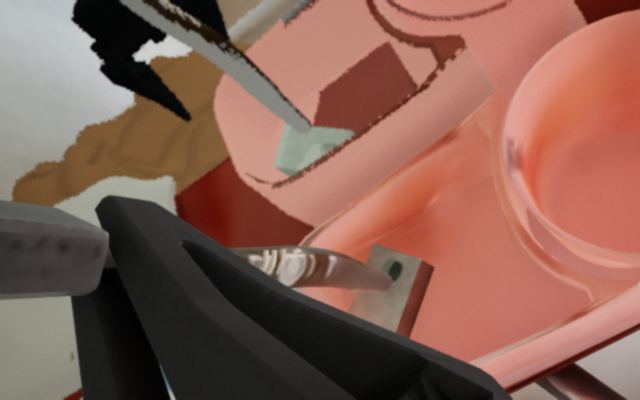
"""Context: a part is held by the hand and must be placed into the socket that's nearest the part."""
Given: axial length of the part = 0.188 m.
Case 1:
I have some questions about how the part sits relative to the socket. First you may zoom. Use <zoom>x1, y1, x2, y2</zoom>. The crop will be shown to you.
<zoom>350, 240, 450, 340</zoom>
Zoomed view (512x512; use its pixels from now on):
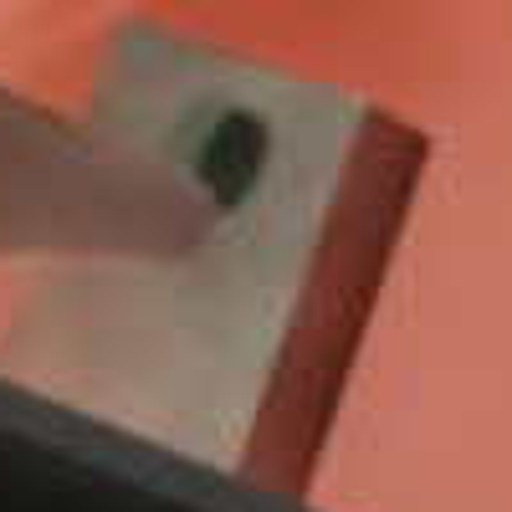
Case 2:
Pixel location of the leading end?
(173, 215)
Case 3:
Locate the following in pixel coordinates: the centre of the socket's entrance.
(213, 151)
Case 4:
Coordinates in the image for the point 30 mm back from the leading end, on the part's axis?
(62, 206)
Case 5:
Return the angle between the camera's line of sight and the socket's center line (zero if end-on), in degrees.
18°
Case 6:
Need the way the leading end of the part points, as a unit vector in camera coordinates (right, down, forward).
[0.39, 0.17, 0.91]
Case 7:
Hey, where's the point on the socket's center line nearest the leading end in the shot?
(150, 125)
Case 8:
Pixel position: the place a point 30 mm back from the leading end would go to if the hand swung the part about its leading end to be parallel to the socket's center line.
(52, 175)
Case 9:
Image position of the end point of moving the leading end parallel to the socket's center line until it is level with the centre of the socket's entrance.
(235, 235)
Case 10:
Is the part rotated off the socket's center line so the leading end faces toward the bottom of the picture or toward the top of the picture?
up
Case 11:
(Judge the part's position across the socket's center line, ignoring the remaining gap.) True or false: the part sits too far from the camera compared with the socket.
False
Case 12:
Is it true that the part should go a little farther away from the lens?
Yes
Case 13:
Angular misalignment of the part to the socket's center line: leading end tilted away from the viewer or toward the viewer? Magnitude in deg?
away, 3°
